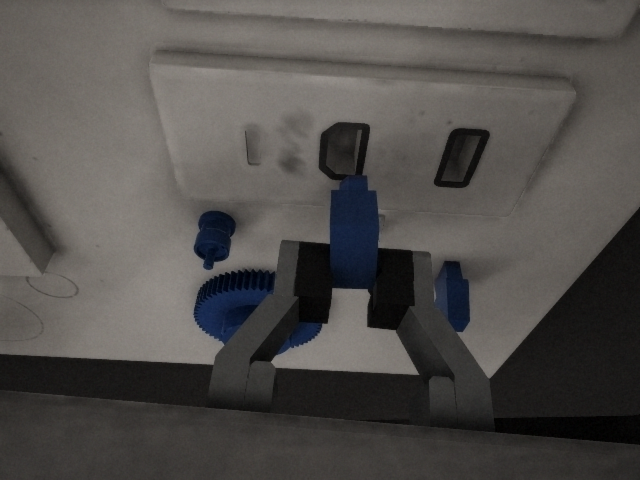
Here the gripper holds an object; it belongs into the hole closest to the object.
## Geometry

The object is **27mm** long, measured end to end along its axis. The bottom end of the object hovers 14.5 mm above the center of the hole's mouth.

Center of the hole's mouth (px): (342, 153)
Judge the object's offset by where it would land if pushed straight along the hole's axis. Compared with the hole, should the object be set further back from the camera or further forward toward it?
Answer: Further forward
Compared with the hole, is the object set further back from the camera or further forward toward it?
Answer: Further back
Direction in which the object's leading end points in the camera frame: [0.05, -0.62, 0.79]
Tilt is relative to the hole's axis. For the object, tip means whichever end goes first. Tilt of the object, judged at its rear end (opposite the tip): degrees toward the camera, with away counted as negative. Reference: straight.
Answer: 13°
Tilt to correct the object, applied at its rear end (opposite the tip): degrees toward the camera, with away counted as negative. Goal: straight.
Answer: -13°
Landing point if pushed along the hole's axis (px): (352, 168)
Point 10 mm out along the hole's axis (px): (343, 175)
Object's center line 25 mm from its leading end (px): (353, 254)
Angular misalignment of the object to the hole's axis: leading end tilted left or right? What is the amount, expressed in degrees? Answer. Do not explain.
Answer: Right, 1 deg
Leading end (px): (352, 200)
